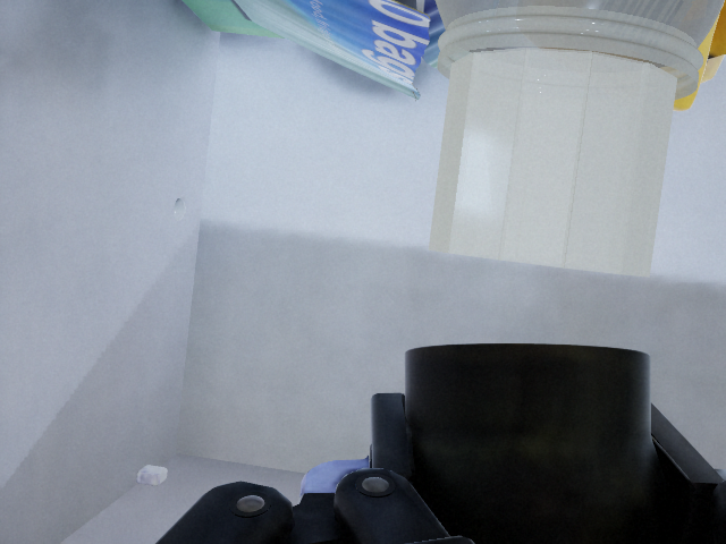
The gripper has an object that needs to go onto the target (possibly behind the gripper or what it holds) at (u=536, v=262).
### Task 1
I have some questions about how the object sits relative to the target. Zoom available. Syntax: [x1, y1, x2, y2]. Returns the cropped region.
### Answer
[296, 114, 726, 544]
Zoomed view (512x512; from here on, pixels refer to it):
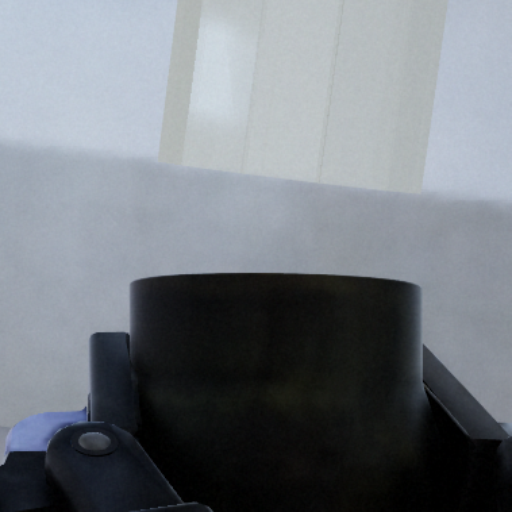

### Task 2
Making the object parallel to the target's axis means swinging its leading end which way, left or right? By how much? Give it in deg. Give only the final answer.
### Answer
Right, 8°

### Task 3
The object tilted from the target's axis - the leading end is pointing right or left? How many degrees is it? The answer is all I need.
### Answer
Left, 8°

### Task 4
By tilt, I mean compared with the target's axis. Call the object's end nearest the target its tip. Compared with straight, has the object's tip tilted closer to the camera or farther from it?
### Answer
Farther from the camera.

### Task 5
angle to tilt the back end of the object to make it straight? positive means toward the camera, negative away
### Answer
-12°

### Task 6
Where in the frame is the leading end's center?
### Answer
(271, 284)

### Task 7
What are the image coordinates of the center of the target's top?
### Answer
(285, 176)

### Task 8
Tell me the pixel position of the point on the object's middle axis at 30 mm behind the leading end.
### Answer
(274, 474)

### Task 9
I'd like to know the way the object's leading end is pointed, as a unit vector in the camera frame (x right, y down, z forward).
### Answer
[0.02, -0.98, 0.18]

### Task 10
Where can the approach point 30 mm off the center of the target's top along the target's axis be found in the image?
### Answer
(262, 358)

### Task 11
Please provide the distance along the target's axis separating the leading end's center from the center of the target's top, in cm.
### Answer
1.79 cm

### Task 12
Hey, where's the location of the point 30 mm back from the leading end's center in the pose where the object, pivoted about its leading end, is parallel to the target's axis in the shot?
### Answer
(248, 462)

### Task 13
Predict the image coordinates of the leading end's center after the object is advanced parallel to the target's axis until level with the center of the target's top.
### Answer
(285, 176)

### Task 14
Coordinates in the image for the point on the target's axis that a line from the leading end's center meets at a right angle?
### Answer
(271, 286)
